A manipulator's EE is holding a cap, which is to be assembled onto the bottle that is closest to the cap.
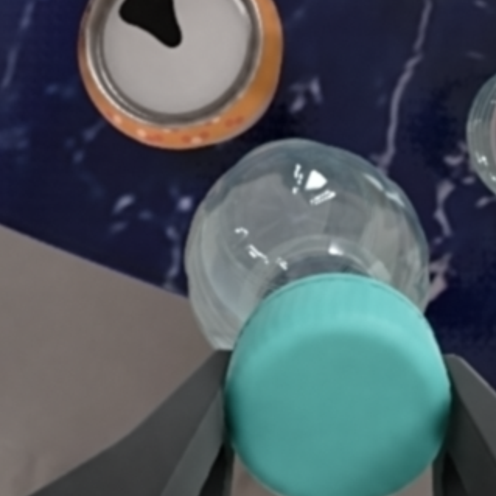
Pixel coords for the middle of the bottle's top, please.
[319, 315]

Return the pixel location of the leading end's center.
[335, 372]

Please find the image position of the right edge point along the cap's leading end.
[439, 371]

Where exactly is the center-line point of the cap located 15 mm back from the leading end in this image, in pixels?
[337, 414]

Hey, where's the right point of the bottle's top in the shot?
[400, 313]

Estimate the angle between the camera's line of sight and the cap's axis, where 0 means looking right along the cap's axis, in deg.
22 degrees

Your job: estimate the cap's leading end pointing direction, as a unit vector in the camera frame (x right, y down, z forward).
[0.02, -0.12, 0.99]

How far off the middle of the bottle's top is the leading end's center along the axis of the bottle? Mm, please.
Unclear when looking along the axis: probably 34 to 50 mm. A side view would help.

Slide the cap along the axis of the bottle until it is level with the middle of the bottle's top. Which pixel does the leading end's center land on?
[320, 315]

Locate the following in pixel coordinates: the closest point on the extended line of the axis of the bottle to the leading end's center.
[334, 372]

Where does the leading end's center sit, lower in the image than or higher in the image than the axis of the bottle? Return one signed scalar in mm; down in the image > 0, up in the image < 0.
0.0

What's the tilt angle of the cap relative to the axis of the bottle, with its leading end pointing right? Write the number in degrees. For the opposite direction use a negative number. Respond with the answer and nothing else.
4

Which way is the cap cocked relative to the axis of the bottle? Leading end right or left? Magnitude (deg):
right, 4 degrees

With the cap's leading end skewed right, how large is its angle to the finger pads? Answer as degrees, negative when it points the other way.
-1

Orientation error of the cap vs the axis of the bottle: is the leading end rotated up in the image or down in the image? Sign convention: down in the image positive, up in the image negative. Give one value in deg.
-4

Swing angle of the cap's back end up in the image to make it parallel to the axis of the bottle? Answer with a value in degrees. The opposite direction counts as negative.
4
